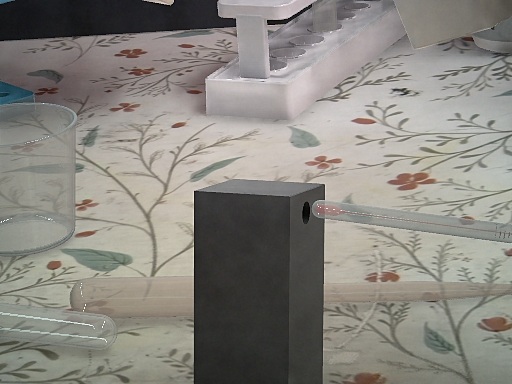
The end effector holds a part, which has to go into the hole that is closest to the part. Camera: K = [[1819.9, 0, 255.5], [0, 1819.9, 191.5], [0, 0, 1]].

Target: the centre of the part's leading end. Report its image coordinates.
x=312, y=207
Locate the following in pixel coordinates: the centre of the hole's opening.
x=306, y=212
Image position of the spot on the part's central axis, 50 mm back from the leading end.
x=480, y=230
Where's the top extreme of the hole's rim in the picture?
x=306, y=201
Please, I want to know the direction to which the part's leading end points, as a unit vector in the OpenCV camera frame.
[-0.94, -0.12, 0.32]
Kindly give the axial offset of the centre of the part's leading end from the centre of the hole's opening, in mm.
3.4 mm
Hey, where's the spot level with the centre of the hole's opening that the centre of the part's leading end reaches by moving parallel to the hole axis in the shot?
x=301, y=207
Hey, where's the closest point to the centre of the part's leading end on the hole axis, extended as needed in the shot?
x=317, y=213
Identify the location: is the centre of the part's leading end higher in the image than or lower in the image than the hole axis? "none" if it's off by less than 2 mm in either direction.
none
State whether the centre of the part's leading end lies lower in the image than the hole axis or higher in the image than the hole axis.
Higher
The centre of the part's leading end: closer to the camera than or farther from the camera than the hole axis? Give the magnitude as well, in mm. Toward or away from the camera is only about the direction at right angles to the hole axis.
Closer, 4.8 mm
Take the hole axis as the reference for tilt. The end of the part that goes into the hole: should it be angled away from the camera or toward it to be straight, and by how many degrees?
Away from the camera, 2°
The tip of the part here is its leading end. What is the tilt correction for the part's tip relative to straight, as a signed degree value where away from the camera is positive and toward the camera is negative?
+2°
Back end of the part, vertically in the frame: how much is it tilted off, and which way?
4°, down
